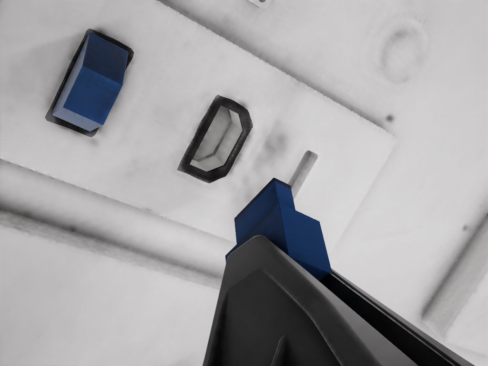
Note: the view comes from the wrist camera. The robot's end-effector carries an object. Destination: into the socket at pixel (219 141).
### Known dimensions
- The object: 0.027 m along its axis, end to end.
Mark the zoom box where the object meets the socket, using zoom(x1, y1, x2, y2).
zoom(120, 40, 370, 290)
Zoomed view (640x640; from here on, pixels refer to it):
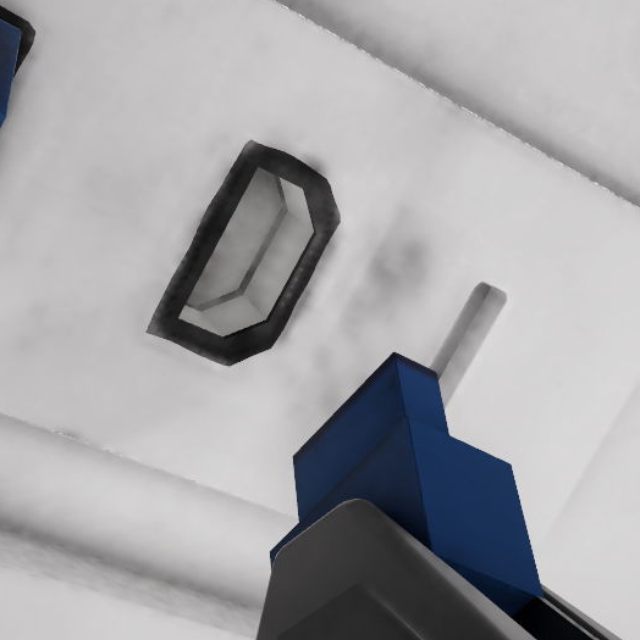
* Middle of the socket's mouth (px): [255, 260]
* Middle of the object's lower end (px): [374, 420]
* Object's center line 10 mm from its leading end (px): [386, 497]
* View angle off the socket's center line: 27°
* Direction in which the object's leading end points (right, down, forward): [-0.08, -0.68, 0.73]
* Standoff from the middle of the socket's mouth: 21 mm
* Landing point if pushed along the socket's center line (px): [296, 342]
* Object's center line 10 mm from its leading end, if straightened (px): [418, 465]
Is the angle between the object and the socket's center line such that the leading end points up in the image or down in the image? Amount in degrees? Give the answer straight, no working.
19° up
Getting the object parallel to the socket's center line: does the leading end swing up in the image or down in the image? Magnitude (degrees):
19° down
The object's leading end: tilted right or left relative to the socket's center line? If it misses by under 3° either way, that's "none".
Right
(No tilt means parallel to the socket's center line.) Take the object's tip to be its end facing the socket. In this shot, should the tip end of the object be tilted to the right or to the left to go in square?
It should be tilted to the left.
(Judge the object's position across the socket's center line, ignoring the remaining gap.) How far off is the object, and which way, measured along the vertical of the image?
10 mm toward the bottom
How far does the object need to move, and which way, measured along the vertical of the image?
10 mm toward the top
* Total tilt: 25°
